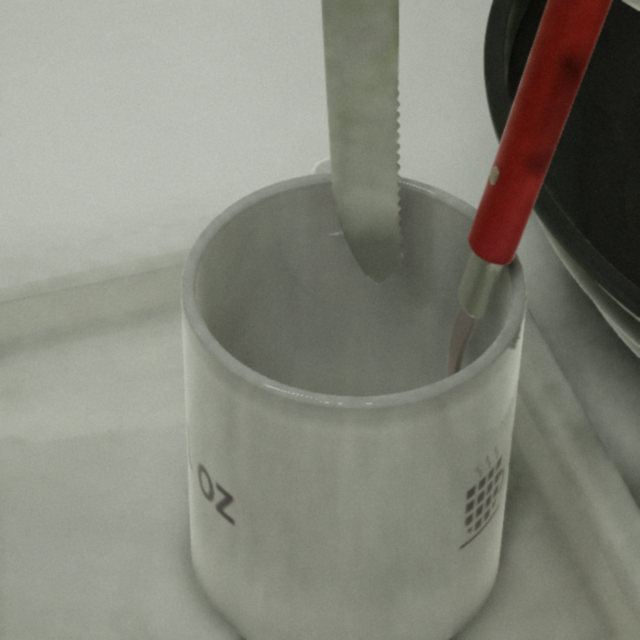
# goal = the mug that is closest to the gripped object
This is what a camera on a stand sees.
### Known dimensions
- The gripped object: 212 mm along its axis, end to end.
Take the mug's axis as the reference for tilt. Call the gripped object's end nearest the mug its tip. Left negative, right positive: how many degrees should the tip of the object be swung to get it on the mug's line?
-3°

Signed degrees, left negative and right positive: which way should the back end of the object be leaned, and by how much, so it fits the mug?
+3°

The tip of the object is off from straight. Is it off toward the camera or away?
toward

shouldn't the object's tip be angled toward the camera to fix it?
no

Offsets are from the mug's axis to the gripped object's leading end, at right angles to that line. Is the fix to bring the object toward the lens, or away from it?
Away from the lens, 2.8 mm.

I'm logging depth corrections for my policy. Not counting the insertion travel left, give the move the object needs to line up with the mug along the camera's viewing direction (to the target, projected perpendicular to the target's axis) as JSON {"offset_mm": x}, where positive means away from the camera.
{"offset_mm": 2.8}

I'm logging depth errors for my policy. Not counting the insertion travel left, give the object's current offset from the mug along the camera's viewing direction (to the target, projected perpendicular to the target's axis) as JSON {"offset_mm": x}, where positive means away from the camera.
{"offset_mm": -2.8}

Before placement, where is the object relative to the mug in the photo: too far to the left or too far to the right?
It's too far to the right.

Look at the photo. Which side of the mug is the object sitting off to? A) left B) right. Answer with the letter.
B

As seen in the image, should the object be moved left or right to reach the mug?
Left
